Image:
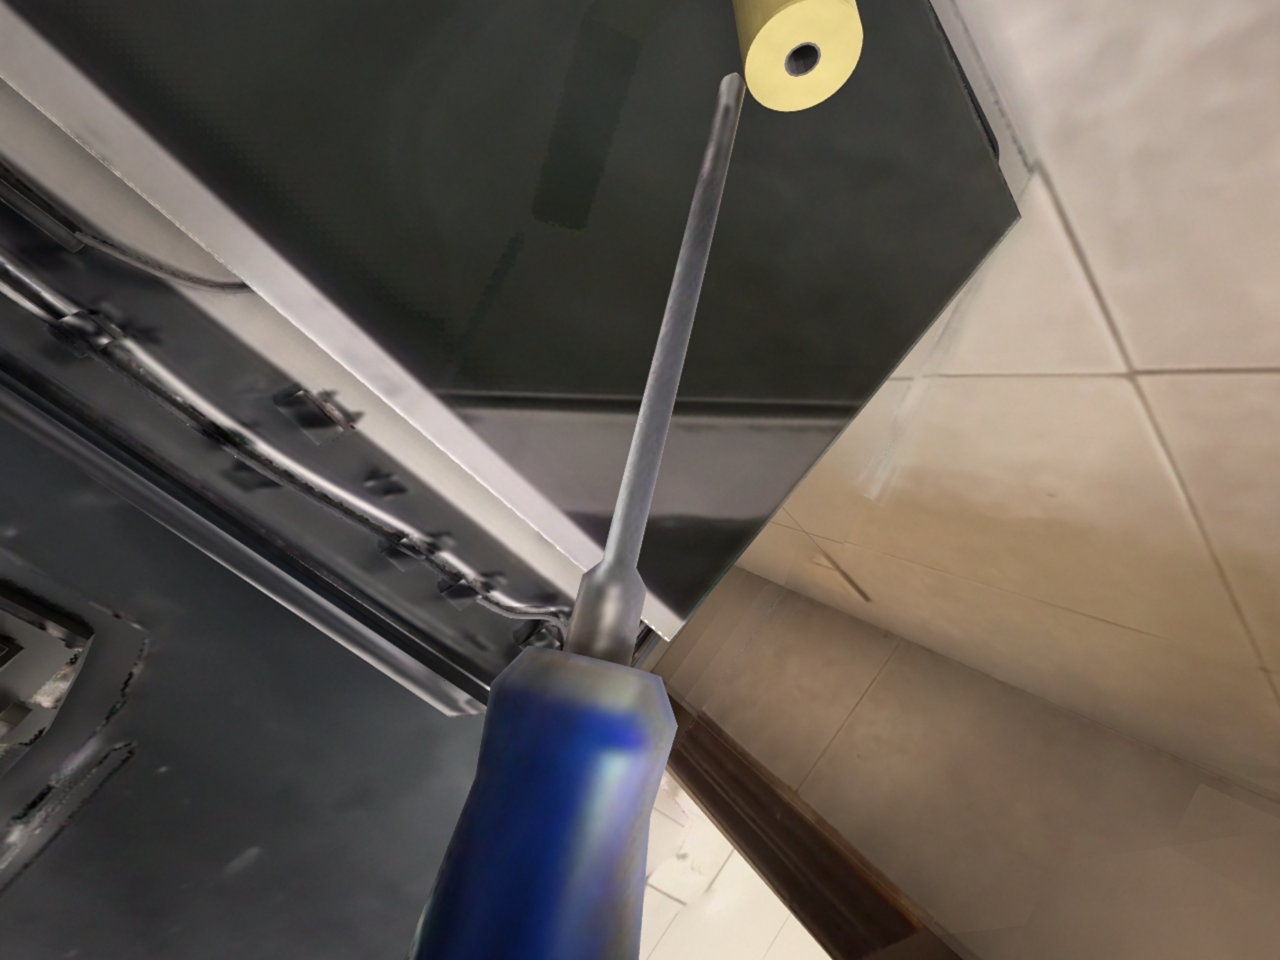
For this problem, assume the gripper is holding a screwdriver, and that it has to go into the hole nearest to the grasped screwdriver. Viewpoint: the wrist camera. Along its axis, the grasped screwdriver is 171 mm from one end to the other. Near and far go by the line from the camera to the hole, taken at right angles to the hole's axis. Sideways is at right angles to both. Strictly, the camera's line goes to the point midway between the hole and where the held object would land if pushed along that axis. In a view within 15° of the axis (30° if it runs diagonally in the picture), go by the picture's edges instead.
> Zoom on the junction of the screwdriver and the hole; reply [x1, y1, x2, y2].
[560, 0, 830, 270]
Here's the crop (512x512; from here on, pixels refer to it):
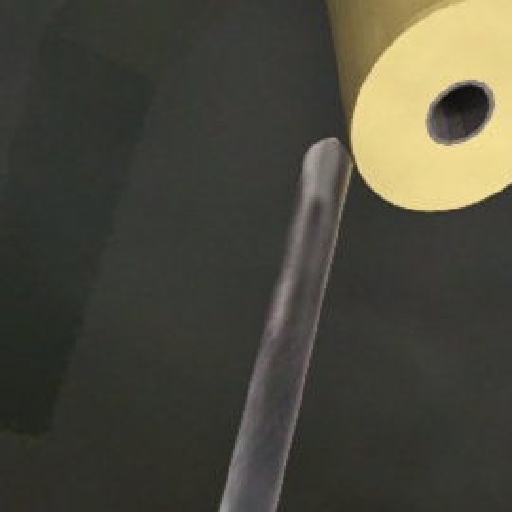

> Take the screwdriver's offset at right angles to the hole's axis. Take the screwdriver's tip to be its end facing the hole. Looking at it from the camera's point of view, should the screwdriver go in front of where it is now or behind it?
behind

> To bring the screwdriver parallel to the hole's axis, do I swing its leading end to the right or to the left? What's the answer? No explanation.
left

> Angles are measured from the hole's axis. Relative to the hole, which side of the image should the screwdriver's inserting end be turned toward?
Left

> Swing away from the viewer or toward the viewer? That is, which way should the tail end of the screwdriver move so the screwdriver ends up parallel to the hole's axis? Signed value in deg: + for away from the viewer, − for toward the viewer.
6.1

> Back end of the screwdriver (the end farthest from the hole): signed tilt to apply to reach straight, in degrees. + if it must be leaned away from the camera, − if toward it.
6.1°

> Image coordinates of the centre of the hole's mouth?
(459, 113)

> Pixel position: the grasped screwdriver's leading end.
(333, 137)

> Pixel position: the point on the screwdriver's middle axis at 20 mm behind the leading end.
(291, 329)

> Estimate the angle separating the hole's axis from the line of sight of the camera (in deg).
38.9

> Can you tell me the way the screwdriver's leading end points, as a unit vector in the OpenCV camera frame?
[0.20, -0.92, 0.34]

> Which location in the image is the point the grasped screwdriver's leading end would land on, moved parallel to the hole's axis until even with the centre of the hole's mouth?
(326, 91)
